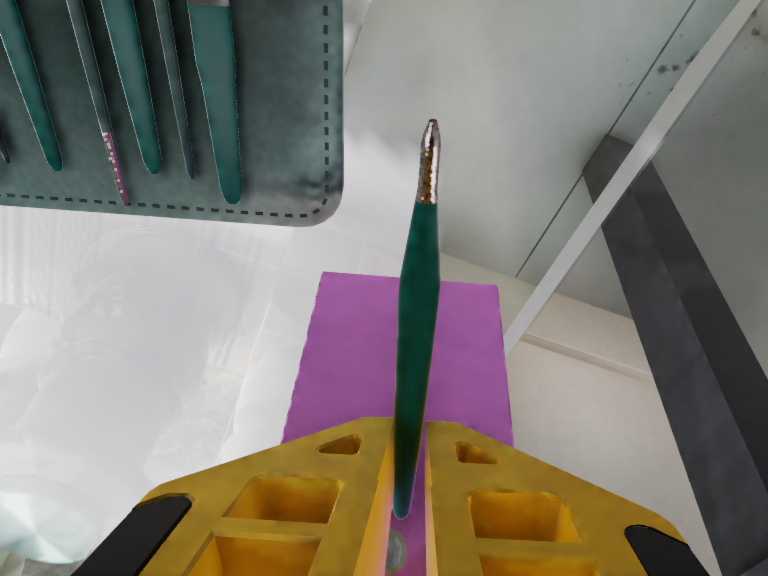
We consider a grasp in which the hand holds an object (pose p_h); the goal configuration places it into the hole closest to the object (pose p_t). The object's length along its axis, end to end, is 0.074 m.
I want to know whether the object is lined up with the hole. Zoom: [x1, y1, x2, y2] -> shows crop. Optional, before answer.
[240, 336, 480, 576]
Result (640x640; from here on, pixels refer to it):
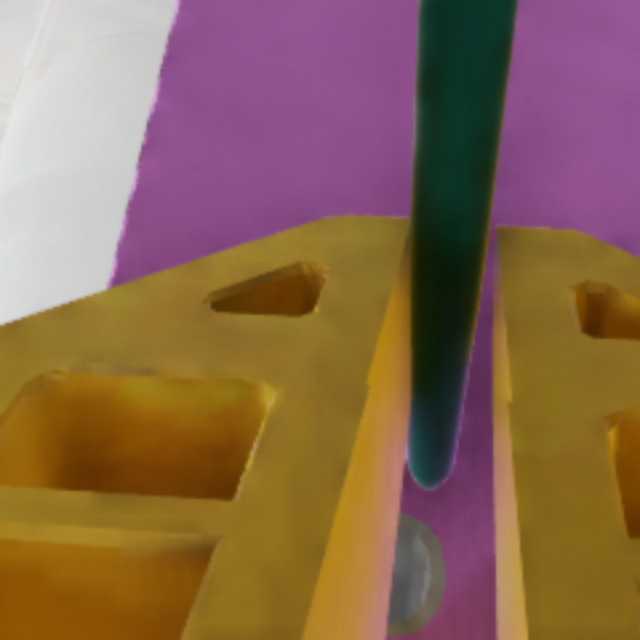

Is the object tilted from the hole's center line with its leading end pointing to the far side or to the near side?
Far side

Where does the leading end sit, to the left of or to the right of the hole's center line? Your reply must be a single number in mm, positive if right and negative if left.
3.7

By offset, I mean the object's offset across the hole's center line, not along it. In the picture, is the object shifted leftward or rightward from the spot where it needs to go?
It's shifted rightward.

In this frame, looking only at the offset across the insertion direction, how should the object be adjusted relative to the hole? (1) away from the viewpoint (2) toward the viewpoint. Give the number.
2

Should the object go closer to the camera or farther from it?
Closer

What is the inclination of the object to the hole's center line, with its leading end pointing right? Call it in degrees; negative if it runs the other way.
1

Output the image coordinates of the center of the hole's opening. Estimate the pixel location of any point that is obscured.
(364, 569)

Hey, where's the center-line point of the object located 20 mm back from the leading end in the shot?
(444, 298)

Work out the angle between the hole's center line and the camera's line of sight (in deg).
28

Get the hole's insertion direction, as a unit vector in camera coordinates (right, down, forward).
[-0.04, 0.77, 0.63]

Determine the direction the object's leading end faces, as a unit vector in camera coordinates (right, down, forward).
[-0.03, 0.76, 0.65]

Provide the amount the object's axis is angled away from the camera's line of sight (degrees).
30

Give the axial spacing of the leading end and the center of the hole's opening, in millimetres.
8.1

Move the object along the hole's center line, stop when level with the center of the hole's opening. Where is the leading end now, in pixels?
(421, 546)
